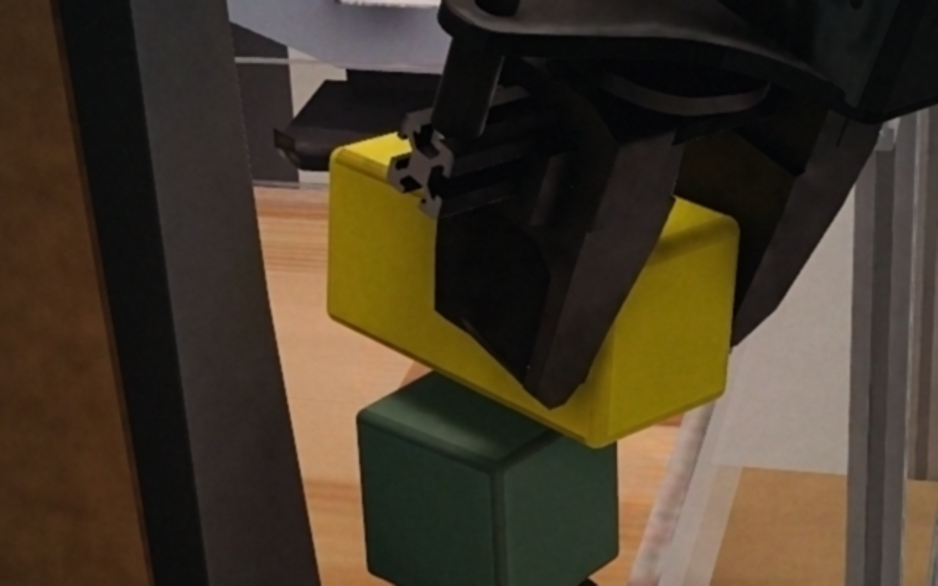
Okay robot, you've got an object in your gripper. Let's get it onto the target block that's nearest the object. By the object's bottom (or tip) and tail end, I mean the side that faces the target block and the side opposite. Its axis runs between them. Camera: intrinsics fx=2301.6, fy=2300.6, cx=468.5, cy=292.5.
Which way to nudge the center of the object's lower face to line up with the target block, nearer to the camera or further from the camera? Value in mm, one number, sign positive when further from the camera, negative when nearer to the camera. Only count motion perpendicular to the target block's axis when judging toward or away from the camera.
-1.8
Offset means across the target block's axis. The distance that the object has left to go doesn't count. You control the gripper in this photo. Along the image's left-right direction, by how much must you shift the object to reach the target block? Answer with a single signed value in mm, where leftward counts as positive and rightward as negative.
+5.4 mm
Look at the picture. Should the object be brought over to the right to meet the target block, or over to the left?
left
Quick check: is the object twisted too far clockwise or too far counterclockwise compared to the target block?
clockwise
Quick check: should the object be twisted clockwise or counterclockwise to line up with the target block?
counterclockwise
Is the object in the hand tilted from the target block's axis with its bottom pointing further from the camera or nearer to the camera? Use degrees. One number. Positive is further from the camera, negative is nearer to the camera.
-2.3
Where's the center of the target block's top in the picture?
(486, 401)
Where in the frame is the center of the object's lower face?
(519, 359)
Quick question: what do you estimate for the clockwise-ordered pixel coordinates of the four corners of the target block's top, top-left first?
(350, 410), (476, 341), (621, 392), (496, 468)
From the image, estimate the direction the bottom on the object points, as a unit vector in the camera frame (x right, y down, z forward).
[-0.04, 0.92, 0.39]
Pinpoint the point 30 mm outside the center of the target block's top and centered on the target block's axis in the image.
(476, 222)
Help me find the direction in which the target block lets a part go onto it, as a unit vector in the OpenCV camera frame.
[0.05, 0.90, 0.43]
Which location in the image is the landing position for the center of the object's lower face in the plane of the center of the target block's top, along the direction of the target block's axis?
(520, 394)
